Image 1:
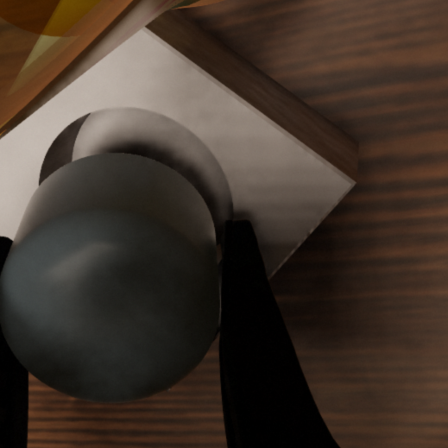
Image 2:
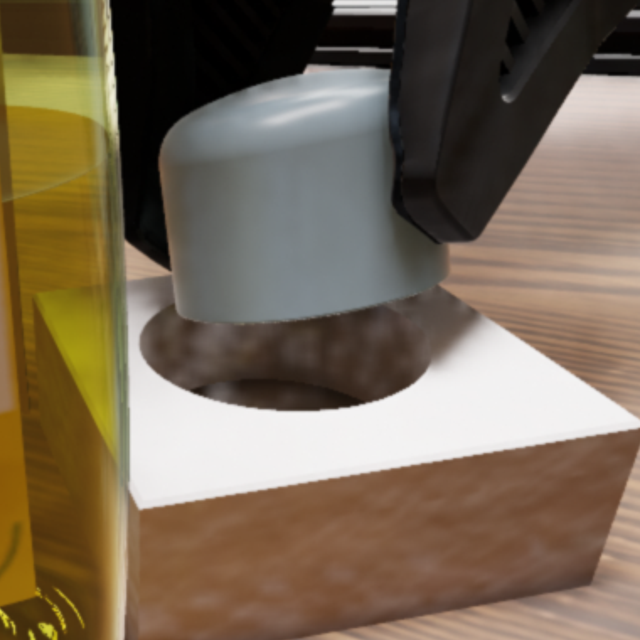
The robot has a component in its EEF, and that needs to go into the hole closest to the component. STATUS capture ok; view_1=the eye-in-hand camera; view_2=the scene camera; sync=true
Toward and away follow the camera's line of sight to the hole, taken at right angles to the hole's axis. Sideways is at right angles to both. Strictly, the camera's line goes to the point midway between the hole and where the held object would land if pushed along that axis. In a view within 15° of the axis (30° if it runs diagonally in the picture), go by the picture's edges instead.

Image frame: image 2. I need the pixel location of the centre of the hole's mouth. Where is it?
(280, 340)

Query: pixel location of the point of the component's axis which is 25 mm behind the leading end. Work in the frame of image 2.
(287, 88)

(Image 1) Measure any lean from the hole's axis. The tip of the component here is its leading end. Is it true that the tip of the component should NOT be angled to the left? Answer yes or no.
yes

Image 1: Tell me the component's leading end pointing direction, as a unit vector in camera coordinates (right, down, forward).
[0.04, -0.38, 0.93]

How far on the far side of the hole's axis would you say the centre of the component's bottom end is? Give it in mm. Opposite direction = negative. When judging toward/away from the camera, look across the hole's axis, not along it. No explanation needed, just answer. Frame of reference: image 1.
3.9

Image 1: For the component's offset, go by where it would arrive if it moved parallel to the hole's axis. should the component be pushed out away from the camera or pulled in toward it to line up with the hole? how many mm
pulled in toward the camera, 3.9 mm

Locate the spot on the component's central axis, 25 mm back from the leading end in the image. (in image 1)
(104, 331)

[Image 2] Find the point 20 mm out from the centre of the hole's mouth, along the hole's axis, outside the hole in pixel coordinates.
(294, 190)

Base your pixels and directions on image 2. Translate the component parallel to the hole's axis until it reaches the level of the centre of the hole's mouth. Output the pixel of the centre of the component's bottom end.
(302, 330)

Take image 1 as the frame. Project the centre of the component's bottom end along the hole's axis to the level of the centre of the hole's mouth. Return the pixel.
(128, 228)

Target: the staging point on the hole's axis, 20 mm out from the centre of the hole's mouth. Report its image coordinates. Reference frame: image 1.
(90, 255)

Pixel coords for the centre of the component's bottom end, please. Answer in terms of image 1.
(118, 241)

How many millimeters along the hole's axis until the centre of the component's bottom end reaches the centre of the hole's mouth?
5.9 mm

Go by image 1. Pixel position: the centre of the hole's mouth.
(131, 206)

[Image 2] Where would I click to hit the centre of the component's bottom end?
(307, 289)

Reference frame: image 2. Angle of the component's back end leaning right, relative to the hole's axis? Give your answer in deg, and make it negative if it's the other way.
-11

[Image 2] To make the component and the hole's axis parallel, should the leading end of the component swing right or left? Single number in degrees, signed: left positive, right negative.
11
